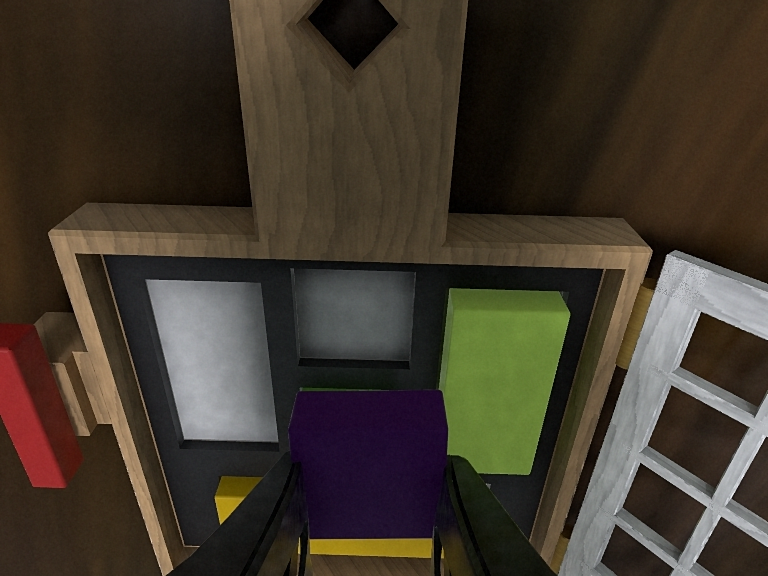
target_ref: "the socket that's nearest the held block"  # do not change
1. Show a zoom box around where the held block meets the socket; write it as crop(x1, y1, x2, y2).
crop(120, 150, 540, 570)
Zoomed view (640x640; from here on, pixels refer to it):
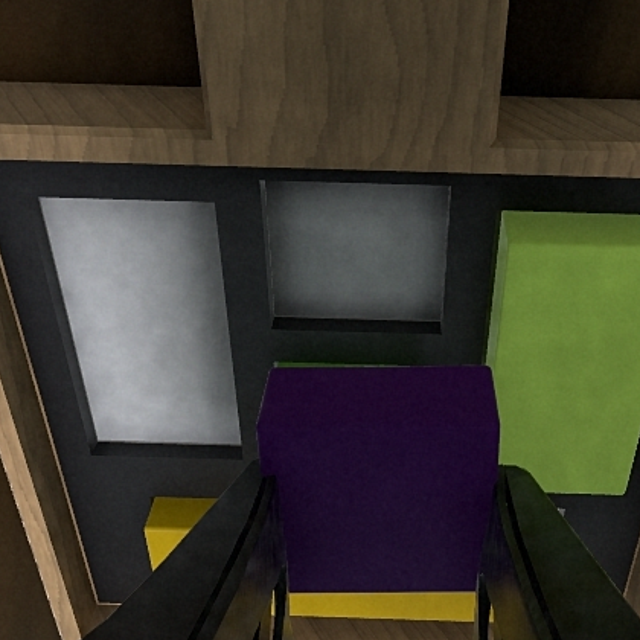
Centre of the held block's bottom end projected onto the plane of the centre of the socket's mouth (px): x=390, y=286

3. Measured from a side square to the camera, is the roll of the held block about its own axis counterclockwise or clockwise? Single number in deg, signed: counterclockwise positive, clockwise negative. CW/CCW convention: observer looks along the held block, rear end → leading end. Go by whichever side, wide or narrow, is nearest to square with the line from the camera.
3
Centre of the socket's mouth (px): x=355, y=261
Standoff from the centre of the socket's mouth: 35.2 mm
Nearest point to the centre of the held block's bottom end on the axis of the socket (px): x=338, y=420

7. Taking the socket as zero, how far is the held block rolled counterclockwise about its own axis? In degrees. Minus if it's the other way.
2

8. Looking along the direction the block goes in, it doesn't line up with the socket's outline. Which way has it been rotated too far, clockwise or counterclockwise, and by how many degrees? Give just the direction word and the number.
counterclockwise 2

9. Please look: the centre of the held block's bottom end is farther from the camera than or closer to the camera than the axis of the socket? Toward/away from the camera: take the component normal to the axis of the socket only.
Farther
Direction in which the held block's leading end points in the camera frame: [0.00, -0.44, 0.90]
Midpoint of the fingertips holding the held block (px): x=380, y=508

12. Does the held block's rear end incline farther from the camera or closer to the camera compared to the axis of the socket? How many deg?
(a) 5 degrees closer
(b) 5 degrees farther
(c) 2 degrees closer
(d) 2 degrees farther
a

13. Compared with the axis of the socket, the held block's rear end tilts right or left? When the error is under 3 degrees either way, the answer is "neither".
neither
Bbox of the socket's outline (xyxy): [258, 179, 451, 334]
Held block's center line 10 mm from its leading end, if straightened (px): x=380, y=513
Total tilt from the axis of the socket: 5 degrees
